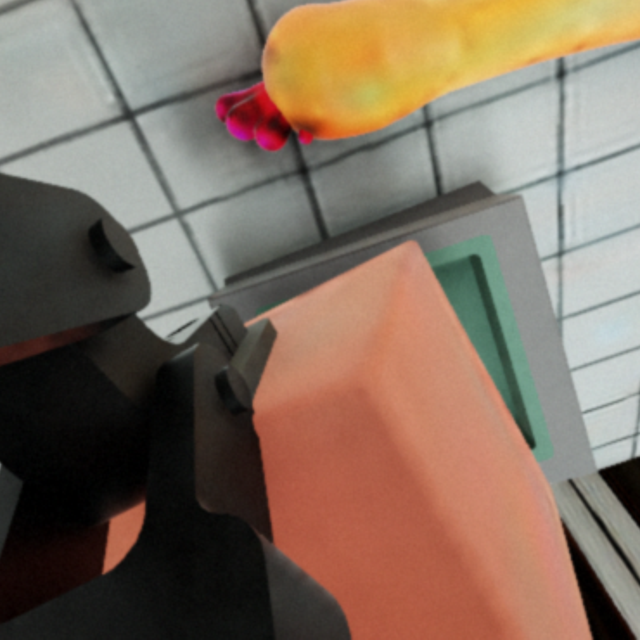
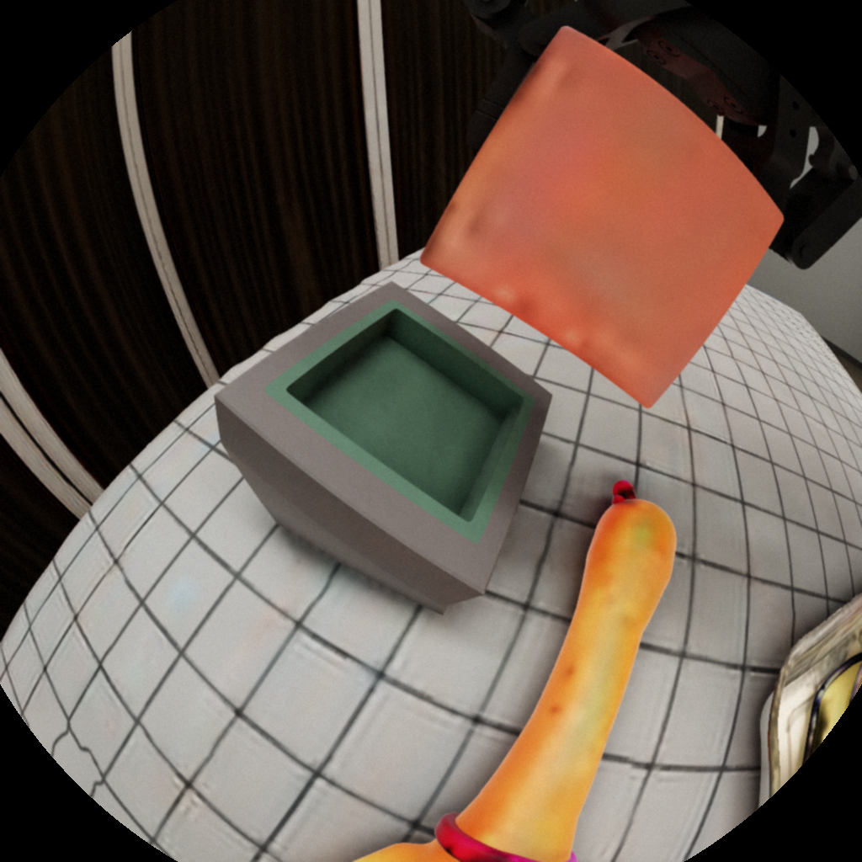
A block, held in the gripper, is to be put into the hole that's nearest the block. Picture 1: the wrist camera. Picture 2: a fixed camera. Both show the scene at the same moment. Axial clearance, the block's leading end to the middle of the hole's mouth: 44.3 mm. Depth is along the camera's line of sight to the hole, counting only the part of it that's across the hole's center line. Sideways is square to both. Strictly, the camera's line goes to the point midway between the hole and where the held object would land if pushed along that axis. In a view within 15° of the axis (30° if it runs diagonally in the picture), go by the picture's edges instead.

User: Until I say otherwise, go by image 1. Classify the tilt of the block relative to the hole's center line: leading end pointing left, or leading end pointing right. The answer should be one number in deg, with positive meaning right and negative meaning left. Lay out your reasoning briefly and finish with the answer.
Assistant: Leading end at [355, 418]
30 mm back along its center line: [329, 496]
If it were straight, that would be at [360, 483]
The difference has a component of 34.5 px left
At about 5.06 px/mm, that's 34.5 / 5.06 = 6.8 mm
Its tail end leans asin(6.8 / 30) = 13° that way, so its leading end points right
Answer: 13

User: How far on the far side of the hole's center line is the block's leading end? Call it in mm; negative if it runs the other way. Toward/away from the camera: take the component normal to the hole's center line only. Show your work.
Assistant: Image 1: leading end at [355, 418], hole at [405, 383]
Image 2: leading end at [533, 306], hole at [425, 393]
Let g be the gap along the axis, d the offset away from image 1's camera, and s the offset to the right in image 1
s ≈ -16.1 mm
In image 1 it looks 4.2 mm out along the axis: 0.37 g + 0.92 d + 0.11 s = 4.2
In image 2 it looks 42.1 mm out along the axis: 0.73 g + 0.11 d - 0.67 s = 42.1
Solving: g = 44.6 mm, d = -11.5 mm
Answer: -11.5

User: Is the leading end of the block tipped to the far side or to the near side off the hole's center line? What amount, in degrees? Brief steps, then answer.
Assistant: Leading end at [355, 418]
30 mm back along its center line: [329, 496]
If it were straight, that would be at [360, 483]
The difference has a component of 9.9 px to the far side
At about 4.7 px/mm, that's 9.9 / 4.7 = 2.1 mm
Its tail end leans asin(2.1 / 30) = 4° that way, so its leading end points to the near side
Answer: near side, 4 deg

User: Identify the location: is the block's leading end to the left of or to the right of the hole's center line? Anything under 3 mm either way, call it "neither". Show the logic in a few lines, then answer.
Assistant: Leading end at [355, 418], hole at [405, 383]
Gap along the axis ≈ 44.3 mm
Pushed straight in, it lands at [350, 362]
Its miss has a component of 48.4 px left
Scale that way ≈ 3.0 px/mm
Offset = 48.4 / 3.0 = 16.1 mm
Answer: left

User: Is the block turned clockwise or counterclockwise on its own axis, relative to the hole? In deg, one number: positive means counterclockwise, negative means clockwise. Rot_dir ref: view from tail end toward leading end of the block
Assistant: 11
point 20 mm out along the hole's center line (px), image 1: [414, 407]
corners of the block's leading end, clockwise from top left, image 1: [182, 353], [416, 235], [554, 492], [309, 557]
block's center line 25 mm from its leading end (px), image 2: [576, 243]
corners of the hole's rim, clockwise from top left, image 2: [284, 389], [395, 307], [524, 399], [470, 525]
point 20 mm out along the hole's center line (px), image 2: [450, 355]
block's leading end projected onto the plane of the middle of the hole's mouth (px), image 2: [468, 392]

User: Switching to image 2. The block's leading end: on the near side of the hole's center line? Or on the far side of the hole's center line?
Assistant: far side

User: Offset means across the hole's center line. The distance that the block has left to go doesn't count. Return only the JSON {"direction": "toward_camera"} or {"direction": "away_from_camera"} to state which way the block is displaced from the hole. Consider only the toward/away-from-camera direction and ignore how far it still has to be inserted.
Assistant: {"direction": "away_from_camera"}
